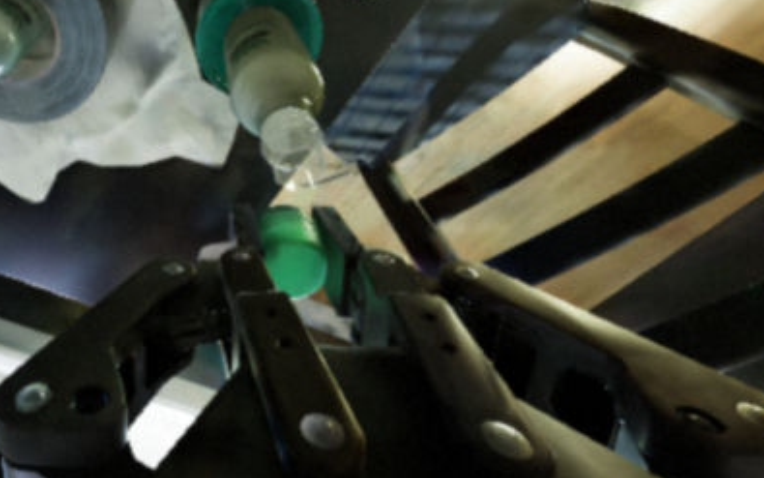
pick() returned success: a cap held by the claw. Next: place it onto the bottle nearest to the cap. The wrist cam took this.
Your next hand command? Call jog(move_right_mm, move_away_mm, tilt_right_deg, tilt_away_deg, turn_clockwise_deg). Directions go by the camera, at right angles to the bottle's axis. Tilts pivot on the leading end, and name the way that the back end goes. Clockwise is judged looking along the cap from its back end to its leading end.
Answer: jog(12.8, -13.9, -2, 5, 0)
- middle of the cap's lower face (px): (280, 233)
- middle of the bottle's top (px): (300, 169)
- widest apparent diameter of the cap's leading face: 70 px
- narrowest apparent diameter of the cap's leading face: 55 px
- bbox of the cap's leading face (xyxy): [246, 204, 316, 260]
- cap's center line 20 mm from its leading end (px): (290, 270)
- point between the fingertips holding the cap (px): (279, 229)
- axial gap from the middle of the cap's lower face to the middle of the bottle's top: 17.1 mm
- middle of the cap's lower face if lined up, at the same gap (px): (309, 196)
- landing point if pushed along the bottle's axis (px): (274, 204)
